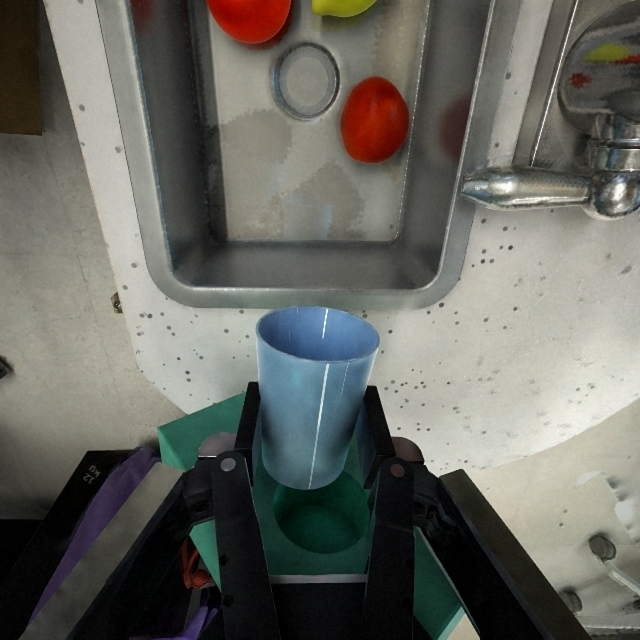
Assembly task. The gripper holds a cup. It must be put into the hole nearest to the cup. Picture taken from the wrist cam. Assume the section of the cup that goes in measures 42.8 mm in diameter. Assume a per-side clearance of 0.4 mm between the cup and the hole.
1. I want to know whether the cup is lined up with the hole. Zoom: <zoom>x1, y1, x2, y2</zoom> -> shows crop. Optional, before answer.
<zoom>170, 230, 500, 560</zoom>
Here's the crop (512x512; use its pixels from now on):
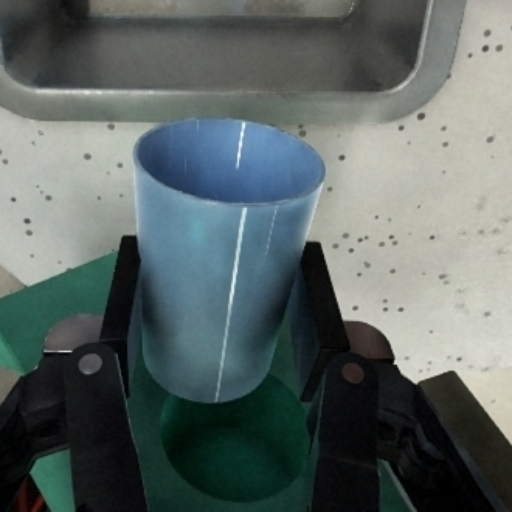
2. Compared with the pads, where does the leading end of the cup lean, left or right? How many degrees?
2° left
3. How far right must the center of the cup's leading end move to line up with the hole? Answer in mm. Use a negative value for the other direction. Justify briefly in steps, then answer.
Leading end at (207, 352), hole at (235, 424)
Gap along the axis ≈ 13.4 mm
Pushed straight in, it lands at (203, 382)
Its miss has a component of 38.3 px left
Scale that way ≈ 3.34 px/mm
Offset = 38.3 / 3.34 = 11.5 mm
Answer: 11.5
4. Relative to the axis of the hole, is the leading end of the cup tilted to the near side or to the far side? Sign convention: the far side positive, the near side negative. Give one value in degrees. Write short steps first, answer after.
Leading end at (207, 352)
50 mm back along its center line: (223, 209)
If it were straight, that would be at (224, 216)
The difference has a component of 7.3 px to the far side
At about 2.25 px/mm, that's 7.3 / 2.25 = 3.2 mm
Its rear end leans asin(3.2 / 50) = 4° that way, so its leading end points to the near side
Answer: -4
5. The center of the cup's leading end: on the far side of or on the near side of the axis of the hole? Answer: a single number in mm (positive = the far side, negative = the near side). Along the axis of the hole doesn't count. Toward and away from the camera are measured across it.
12.5
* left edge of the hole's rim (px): (161, 412)
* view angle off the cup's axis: 45°
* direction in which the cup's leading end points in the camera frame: [-0.11, 0.90, 0.41]
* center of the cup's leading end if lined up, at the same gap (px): (241, 394)
